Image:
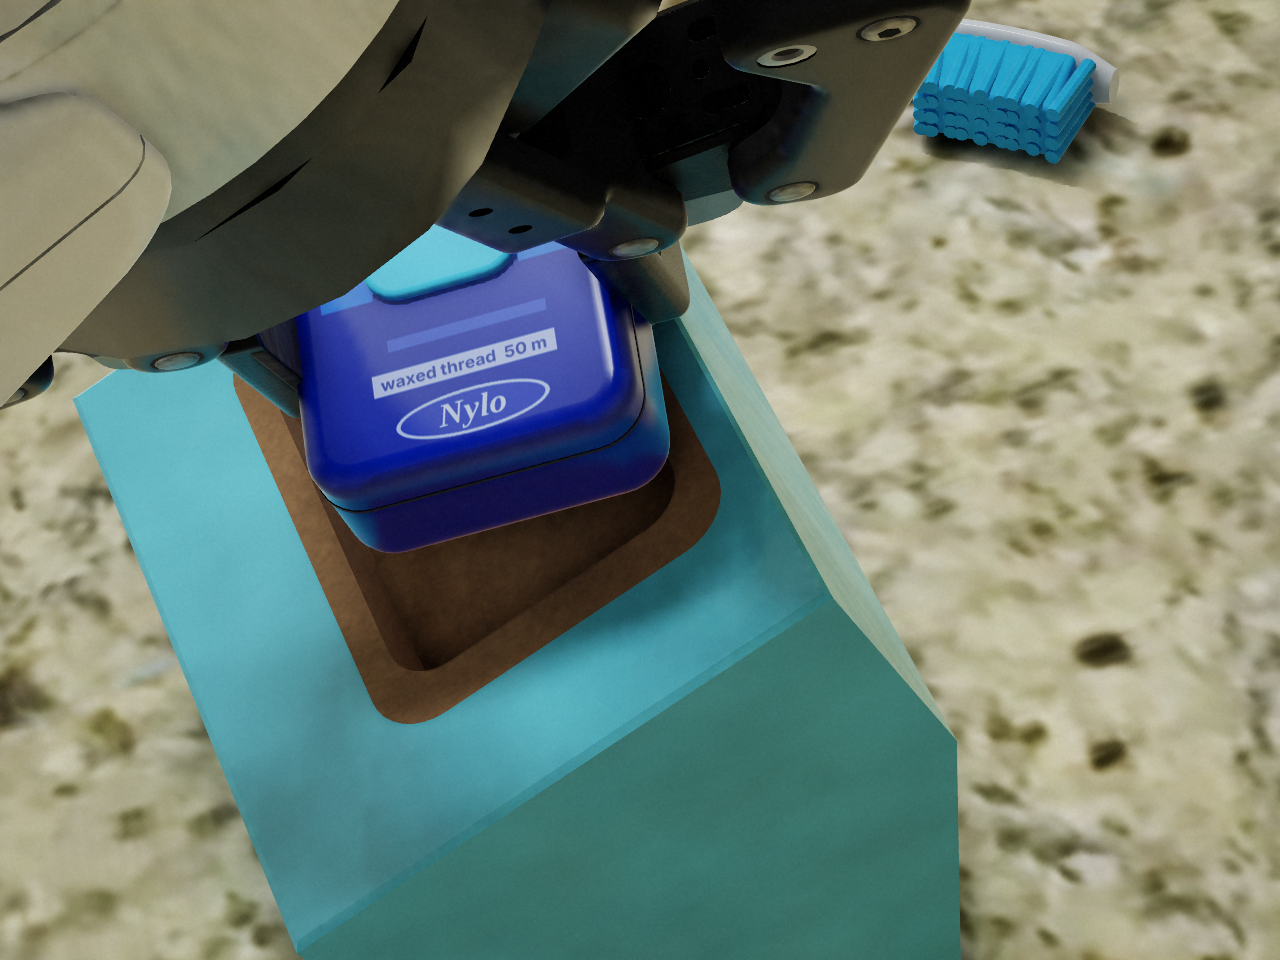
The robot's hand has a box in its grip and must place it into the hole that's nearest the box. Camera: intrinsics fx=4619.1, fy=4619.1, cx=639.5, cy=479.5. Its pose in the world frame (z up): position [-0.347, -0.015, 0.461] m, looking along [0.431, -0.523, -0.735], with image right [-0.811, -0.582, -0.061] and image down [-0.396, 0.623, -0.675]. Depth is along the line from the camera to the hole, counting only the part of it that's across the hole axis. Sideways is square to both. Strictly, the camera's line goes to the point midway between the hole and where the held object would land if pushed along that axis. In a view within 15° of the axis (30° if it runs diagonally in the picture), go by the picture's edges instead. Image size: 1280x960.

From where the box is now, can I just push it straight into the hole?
No. Tilt the box's back end 4.9° to the left and 11.5° away from the viewer, pivoting on its leading end. Turn it 16.9° anticlockwise, as seen from its back end. Shift the box 1.1 cm to the left. Then guide it straight in.

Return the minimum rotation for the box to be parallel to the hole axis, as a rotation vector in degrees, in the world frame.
[-1, 12, -4]

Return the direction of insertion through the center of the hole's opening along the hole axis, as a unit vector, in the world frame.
[-0.24, -0.34, -0.91]

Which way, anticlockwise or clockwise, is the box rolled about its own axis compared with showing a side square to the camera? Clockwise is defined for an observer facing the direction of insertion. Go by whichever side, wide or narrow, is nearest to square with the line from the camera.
clockwise

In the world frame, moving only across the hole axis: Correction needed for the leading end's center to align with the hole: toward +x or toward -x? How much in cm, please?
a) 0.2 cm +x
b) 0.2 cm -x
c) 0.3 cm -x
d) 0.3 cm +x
d
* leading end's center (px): (489, 319)
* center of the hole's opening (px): (466, 430)
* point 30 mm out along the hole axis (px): (340, 296)
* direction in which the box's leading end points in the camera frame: [0.27, 0.44, 0.86]
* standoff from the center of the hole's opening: 1.1 cm
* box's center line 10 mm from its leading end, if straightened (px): (448, 273)
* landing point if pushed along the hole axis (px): (533, 368)
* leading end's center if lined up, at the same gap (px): (422, 383)
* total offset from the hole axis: 1.1 cm
